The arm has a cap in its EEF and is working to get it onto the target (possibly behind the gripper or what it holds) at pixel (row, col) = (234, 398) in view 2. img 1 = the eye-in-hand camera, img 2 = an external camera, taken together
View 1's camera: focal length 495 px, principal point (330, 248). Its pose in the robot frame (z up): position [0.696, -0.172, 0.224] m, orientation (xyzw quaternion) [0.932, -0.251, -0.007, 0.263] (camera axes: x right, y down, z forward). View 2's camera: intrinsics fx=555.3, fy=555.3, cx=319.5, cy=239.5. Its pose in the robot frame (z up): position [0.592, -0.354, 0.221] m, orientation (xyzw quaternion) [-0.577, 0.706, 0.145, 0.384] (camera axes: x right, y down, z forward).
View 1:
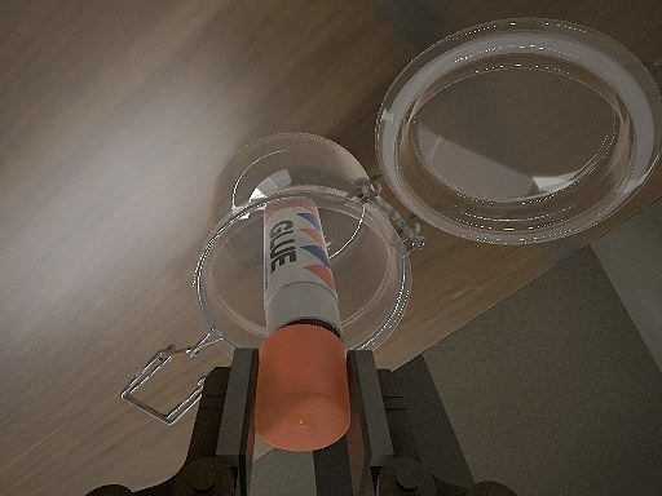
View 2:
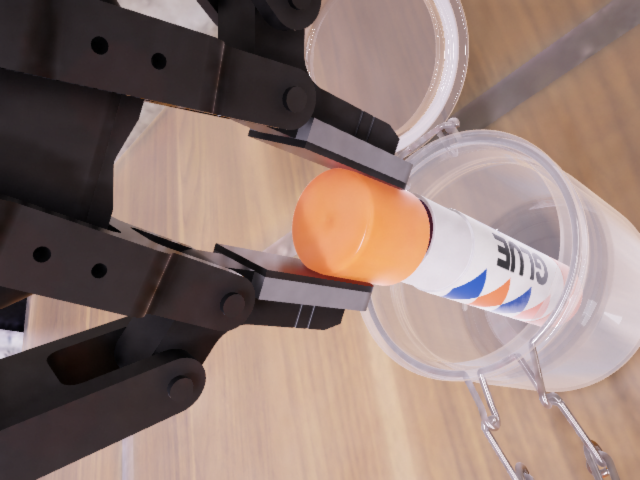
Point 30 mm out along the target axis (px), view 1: (314, 422)
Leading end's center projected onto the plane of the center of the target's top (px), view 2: (396, 239)
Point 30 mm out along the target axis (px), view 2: (322, 204)

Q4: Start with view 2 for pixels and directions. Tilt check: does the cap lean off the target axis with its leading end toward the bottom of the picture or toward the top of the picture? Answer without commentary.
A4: Up

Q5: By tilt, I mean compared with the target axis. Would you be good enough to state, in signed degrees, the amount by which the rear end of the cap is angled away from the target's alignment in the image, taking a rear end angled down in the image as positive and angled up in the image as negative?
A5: +3°
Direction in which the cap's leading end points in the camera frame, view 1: [-0.05, -0.56, 0.83]

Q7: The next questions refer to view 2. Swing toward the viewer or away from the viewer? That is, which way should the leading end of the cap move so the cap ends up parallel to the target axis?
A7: Toward

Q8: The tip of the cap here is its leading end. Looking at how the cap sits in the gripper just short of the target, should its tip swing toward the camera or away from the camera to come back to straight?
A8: Its tip should swing 5° toward the camera.
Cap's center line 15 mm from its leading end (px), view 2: (353, 226)
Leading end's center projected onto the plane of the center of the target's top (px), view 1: (301, 348)
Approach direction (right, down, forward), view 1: [-0.12, -0.49, 0.86]
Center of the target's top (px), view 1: (306, 347)
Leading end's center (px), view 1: (302, 356)
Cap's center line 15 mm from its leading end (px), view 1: (302, 394)
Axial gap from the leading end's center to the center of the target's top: 3.9 mm
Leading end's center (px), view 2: (387, 236)

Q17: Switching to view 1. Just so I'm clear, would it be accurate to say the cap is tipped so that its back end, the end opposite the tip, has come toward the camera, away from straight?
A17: No

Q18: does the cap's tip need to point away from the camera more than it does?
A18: yes
